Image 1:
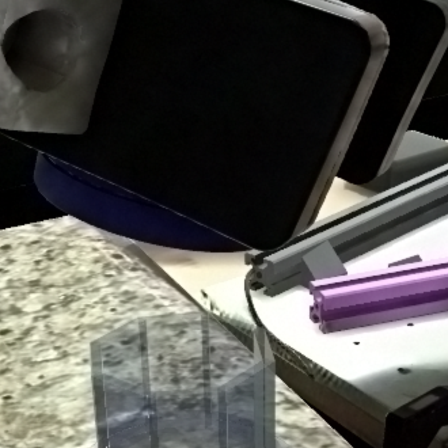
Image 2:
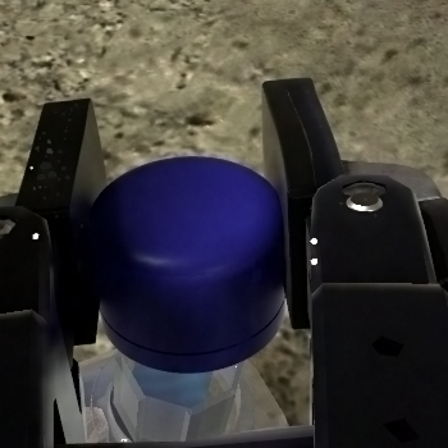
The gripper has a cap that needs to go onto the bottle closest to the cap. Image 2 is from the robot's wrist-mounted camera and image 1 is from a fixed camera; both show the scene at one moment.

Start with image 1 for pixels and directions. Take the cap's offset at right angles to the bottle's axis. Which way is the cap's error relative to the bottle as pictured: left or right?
Left
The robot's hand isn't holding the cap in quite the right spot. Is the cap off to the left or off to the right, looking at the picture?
It's off to the left.
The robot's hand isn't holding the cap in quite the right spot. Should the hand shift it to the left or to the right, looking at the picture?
It should shift it to the right.
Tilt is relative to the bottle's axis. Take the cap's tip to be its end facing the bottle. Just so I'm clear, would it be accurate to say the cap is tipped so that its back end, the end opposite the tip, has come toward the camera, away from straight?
No
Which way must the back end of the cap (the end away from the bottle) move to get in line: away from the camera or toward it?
Toward it
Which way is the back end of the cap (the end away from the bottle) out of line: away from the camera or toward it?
Away from the camera
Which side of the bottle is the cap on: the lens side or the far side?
the far side
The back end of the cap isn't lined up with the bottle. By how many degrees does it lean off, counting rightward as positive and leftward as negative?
+17°
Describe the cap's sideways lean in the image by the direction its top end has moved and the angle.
Right, 17°
